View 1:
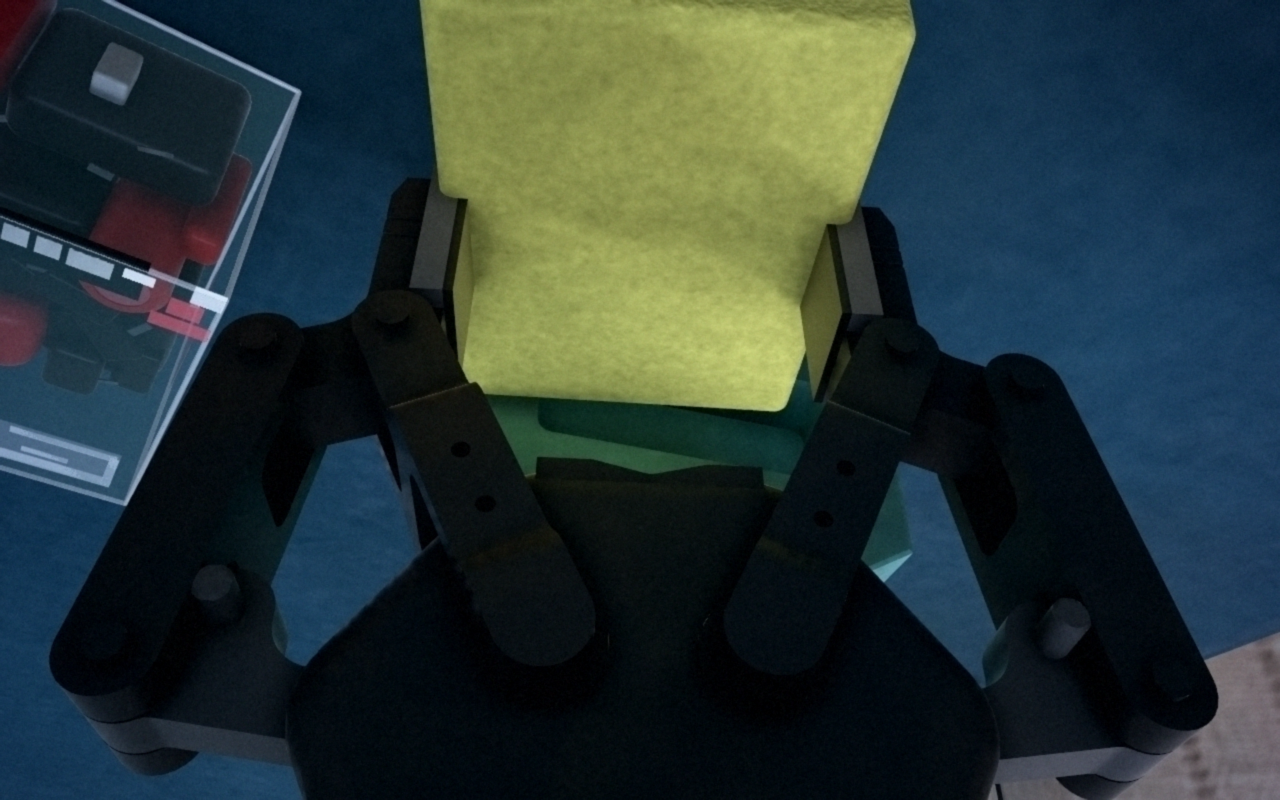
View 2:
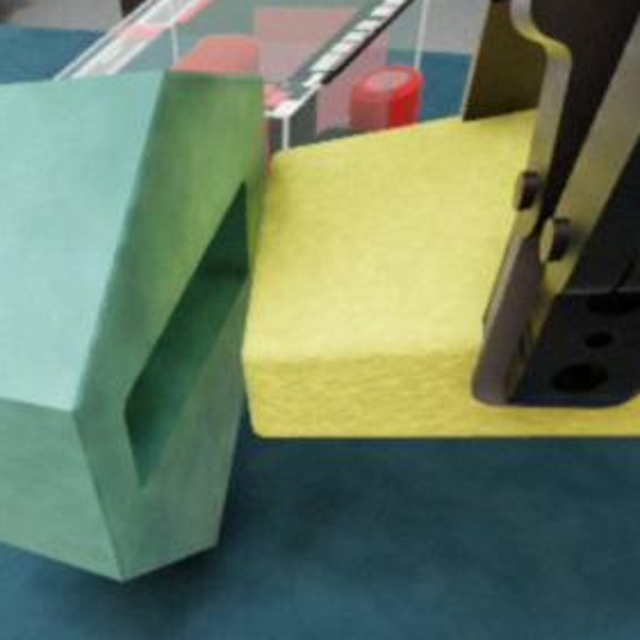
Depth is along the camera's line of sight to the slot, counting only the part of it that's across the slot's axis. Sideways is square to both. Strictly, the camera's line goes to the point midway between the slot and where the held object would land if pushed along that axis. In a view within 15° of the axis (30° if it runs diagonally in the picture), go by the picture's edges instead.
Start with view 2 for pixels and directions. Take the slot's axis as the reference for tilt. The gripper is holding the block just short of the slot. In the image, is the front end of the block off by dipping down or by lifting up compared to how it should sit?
down
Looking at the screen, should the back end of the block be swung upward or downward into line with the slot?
downward
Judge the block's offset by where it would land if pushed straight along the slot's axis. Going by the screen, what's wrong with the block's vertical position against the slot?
It's high
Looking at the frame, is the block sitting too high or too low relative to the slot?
Too high
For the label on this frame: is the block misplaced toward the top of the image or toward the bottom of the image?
Top
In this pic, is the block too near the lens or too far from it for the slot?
Too far
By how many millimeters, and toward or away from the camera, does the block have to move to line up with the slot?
16.0 mm toward the camera.
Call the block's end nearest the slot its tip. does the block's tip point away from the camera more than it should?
no
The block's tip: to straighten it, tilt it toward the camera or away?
Away, by 6°.
